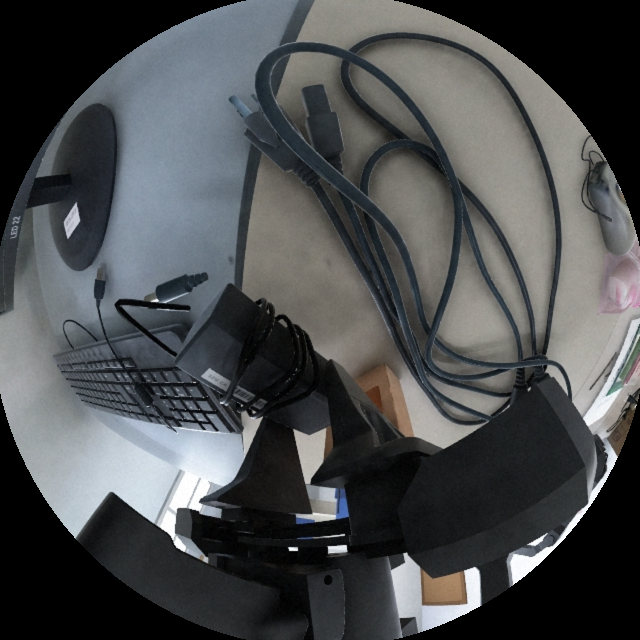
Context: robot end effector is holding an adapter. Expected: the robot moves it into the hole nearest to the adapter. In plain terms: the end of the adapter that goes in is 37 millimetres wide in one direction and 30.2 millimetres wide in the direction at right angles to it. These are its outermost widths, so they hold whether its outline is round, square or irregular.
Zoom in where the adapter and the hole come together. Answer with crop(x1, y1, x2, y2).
crop(150, 180, 490, 520)
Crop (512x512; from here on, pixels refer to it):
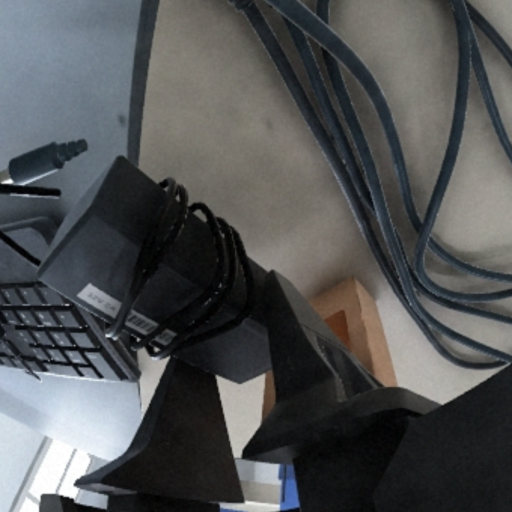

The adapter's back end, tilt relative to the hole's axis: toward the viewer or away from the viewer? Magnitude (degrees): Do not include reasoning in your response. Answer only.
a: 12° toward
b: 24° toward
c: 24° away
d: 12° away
a
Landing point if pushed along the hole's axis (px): [301, 366]
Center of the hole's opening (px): [311, 351]
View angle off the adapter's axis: 46°

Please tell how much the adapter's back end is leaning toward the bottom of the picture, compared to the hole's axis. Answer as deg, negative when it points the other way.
+7

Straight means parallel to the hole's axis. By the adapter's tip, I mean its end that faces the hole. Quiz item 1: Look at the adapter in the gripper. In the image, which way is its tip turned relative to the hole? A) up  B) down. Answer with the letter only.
A
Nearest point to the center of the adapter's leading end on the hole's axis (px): [280, 325]

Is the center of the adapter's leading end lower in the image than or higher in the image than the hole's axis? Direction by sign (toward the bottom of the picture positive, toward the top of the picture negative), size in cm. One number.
+0.81

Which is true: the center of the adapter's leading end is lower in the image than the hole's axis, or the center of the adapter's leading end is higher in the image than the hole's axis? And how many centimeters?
Lower, 0.81 cm
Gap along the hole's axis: 2.27 cm
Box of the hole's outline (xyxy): [276, 308, 353, 395]
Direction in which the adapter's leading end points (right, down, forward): [0.65, 0.58, 0.49]
